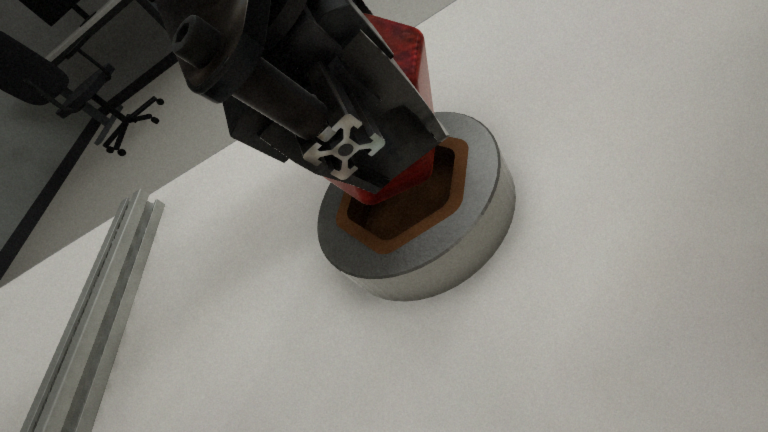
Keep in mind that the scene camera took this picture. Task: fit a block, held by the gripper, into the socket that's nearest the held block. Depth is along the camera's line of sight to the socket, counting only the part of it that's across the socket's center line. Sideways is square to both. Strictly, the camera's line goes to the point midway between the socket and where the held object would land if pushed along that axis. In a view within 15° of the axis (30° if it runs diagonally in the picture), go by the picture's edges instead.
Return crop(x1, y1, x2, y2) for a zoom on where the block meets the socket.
crop(280, 70, 510, 300)
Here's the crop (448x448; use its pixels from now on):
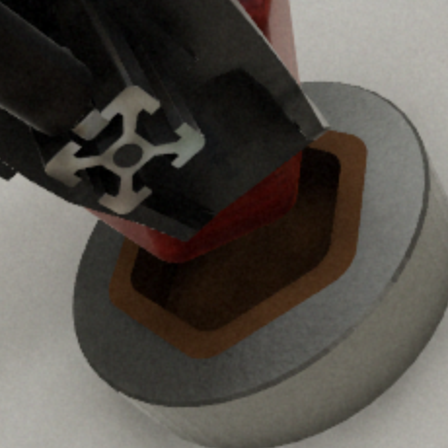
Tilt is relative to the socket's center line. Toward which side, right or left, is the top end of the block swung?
right
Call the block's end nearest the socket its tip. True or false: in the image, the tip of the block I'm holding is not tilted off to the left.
False
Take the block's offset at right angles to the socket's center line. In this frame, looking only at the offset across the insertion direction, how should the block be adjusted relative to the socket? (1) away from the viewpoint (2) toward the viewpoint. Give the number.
2
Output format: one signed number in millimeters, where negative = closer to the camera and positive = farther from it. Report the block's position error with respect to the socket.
9.0
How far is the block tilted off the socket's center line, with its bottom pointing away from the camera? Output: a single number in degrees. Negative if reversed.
14
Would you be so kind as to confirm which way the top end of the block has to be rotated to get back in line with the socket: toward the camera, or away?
Away
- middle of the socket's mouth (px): (230, 225)
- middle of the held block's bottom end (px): (193, 166)
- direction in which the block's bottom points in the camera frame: [0.20, 0.52, 0.83]
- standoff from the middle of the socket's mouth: 8.9 mm
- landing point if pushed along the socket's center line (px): (217, 197)
